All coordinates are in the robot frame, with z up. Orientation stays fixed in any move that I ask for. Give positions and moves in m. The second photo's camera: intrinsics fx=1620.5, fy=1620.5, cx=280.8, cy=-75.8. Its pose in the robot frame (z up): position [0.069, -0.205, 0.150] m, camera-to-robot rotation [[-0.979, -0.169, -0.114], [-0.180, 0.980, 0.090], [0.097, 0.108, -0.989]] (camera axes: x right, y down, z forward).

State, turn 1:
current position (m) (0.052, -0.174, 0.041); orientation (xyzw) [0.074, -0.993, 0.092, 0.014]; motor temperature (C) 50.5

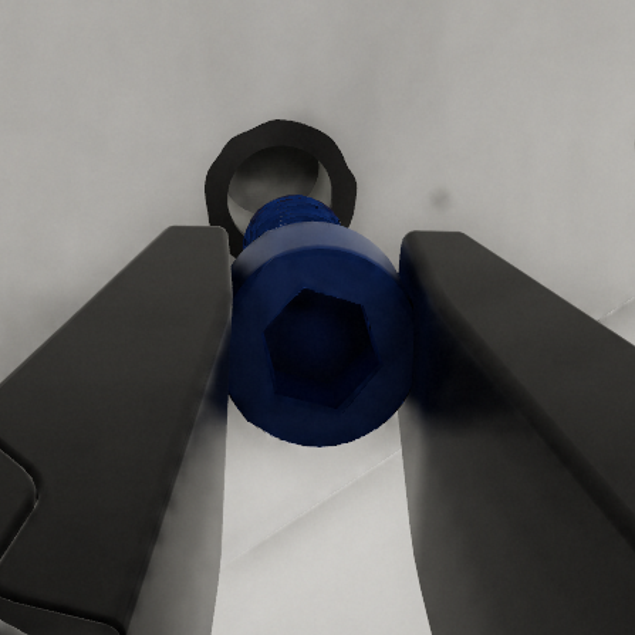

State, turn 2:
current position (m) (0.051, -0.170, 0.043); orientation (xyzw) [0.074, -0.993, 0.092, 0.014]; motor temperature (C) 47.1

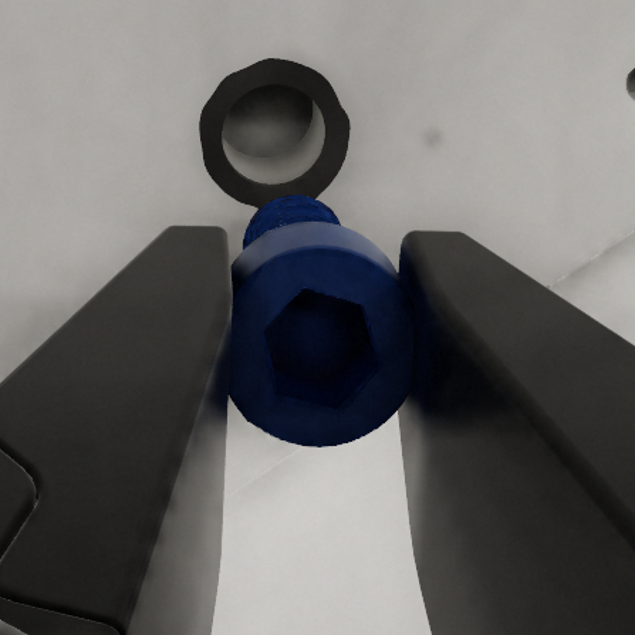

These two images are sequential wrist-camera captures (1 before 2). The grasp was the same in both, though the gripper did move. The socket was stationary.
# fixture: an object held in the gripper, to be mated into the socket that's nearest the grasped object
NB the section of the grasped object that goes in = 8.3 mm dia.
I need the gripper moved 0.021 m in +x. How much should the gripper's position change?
(0.021, 0.000, 0.000)

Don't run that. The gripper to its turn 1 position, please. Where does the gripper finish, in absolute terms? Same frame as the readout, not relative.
(0.052, -0.174, 0.041)
